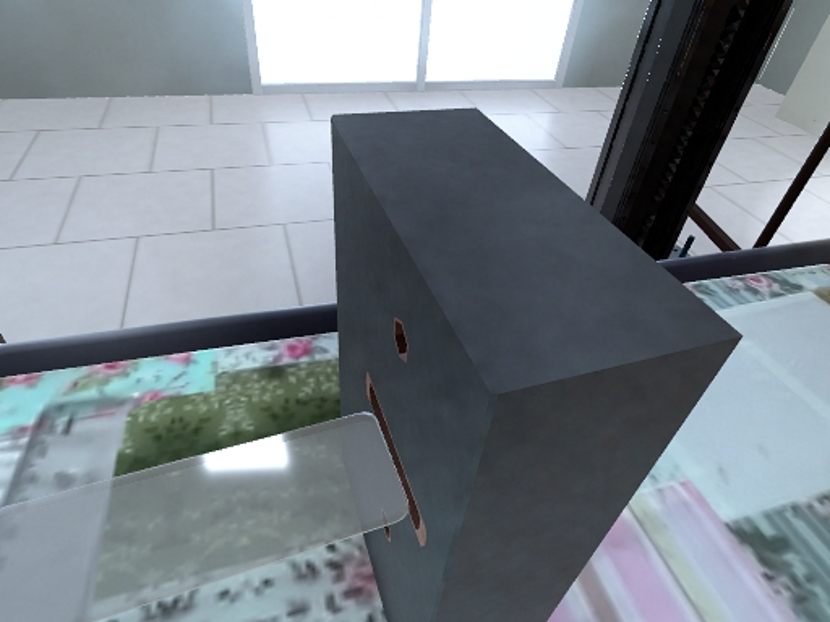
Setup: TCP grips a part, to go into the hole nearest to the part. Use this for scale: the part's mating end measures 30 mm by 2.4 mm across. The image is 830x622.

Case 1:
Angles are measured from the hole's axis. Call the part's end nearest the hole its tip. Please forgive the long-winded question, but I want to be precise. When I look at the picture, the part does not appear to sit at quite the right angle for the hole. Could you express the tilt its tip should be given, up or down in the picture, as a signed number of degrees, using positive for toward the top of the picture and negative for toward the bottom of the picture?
-1.7°
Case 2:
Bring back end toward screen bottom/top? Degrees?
Toward screen top, 1.7°
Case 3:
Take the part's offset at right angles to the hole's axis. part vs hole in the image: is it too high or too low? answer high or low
low
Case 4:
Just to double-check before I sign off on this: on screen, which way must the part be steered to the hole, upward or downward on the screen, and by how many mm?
Upward, 1.3 mm
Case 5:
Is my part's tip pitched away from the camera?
No.
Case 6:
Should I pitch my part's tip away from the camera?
Yes.
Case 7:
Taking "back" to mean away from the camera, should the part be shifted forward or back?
back
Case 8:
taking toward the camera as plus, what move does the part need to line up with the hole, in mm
-4.4 mm
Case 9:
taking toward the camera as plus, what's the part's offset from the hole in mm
+4.4 mm
